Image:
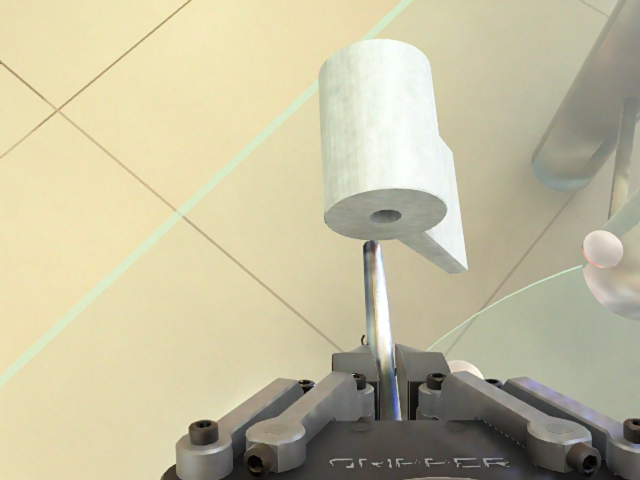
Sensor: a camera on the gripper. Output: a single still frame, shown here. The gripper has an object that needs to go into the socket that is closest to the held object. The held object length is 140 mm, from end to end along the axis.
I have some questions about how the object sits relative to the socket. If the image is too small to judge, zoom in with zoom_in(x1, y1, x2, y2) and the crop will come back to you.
zoom_in(290, 200, 450, 360)
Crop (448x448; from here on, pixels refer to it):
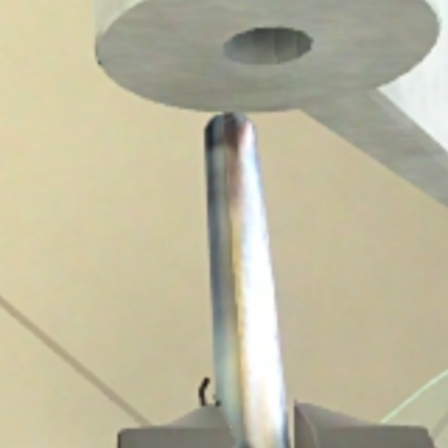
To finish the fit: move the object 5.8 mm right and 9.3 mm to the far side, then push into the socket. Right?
No. That move goes the wrong way. Move the object 5.8 mm right and 9.3 mm to the near side. Then push it straight in.
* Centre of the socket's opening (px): (267, 46)
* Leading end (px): (228, 117)
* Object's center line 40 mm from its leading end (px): (251, 414)
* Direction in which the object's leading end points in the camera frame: [-0.04, -0.92, 0.39]
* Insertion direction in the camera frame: [-0.03, -0.92, 0.39]
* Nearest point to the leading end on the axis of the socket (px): (270, 86)
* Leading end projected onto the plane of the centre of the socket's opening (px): (225, 79)
